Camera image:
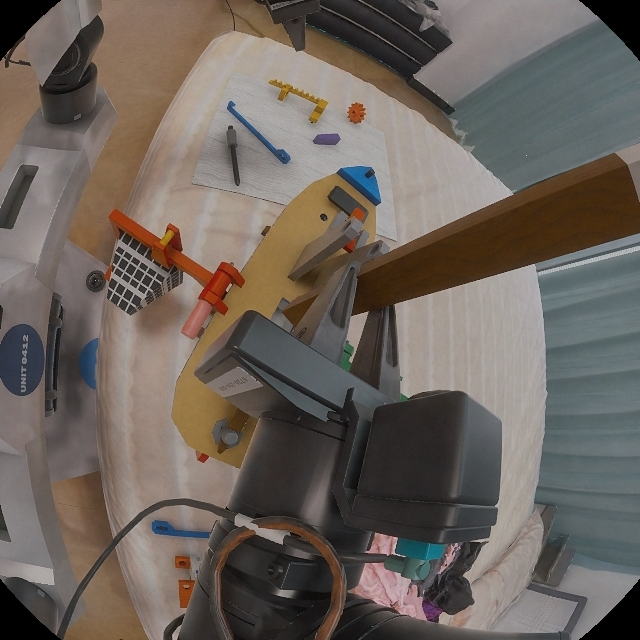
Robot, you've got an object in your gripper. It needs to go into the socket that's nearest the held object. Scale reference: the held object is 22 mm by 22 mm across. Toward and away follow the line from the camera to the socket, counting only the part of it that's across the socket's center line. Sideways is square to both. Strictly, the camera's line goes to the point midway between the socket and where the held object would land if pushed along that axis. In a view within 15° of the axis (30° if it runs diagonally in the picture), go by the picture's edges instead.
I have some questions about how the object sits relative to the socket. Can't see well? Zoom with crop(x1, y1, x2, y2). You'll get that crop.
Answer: crop(220, 260, 320, 360)
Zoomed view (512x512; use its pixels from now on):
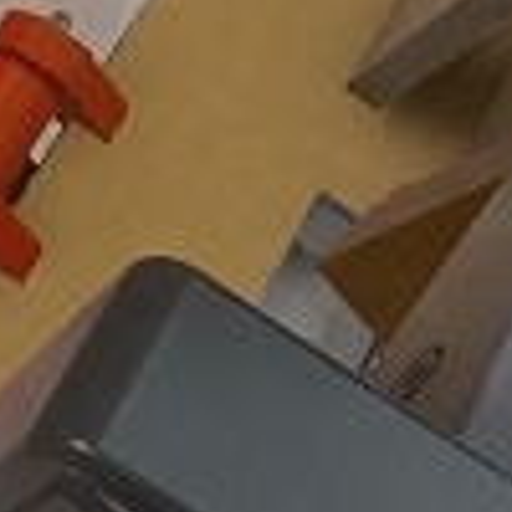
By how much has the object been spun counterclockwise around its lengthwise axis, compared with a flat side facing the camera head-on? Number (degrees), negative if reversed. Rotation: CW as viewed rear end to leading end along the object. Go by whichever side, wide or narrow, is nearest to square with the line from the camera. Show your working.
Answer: Across its leading end, its midline runs from (352, 225) to (436, 320)
Square to the camera, that would run from (370, 214) to (419, 333)
So it's rolled about 22° counterclockwise
Final answer: 22
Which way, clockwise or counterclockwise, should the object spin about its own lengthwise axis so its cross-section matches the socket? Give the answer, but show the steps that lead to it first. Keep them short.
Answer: Across its leading end, its midline runs from (352, 225) to (436, 320)
Matched to the socket, that would run from (342, 238) to (445, 307)
So it's rolled about 16° clockwise
Final answer: counterclockwise
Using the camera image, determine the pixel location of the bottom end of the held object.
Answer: (394, 273)
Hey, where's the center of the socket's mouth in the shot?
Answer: (336, 295)
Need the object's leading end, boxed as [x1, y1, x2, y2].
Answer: [310, 184, 474, 364]
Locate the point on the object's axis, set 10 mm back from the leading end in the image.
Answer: (421, 262)
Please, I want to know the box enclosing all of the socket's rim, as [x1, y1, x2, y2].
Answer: [241, 190, 424, 402]
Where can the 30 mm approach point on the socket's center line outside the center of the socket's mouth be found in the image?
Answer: (404, 266)
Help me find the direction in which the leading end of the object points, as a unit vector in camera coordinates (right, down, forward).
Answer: [-0.50, 0.16, 0.85]
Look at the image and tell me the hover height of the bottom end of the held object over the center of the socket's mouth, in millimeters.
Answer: 26.6
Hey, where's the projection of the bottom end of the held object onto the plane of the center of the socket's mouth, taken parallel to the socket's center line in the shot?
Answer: (334, 298)
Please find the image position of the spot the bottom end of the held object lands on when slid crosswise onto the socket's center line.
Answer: (396, 270)
